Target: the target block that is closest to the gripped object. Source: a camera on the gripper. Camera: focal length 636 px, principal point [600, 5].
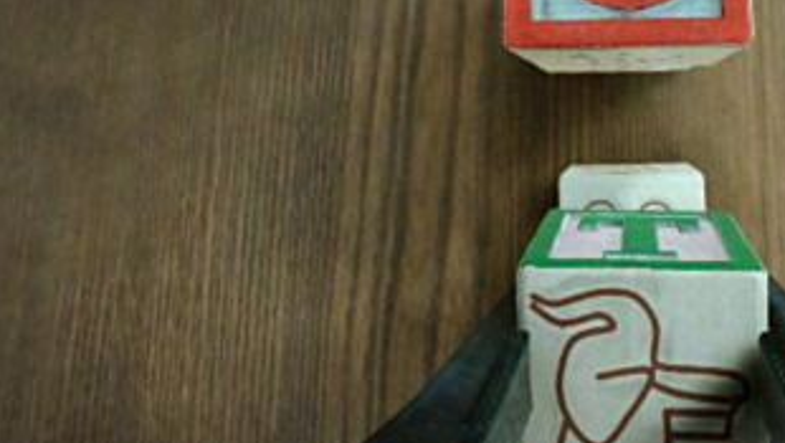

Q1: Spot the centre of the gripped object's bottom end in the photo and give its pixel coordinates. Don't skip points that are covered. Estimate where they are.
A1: [638, 304]
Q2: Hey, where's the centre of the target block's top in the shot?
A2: [633, 251]
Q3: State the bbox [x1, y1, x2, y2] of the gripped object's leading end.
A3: [546, 207, 731, 404]
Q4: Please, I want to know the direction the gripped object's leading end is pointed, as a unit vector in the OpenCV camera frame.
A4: [0.05, 0.09, 0.99]
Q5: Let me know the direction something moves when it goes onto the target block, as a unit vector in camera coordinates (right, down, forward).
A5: [0.03, 0.17, 0.99]
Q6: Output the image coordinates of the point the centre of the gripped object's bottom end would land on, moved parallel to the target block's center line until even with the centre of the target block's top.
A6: [635, 266]
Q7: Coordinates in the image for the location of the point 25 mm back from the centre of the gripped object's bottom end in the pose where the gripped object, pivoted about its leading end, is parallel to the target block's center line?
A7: [644, 364]
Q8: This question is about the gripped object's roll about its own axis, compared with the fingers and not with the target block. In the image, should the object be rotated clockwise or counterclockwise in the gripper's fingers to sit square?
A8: counterclockwise
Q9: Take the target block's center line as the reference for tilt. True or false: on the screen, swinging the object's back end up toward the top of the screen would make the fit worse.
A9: False
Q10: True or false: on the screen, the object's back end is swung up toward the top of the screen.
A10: False
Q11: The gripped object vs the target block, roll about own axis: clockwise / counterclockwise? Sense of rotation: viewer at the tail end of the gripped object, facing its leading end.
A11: clockwise
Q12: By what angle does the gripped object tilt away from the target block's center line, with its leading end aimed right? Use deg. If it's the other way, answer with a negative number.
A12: +1
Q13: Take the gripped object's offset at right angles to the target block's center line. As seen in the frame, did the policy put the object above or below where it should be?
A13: Below
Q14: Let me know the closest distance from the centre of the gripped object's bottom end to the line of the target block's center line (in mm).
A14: 2.9 mm
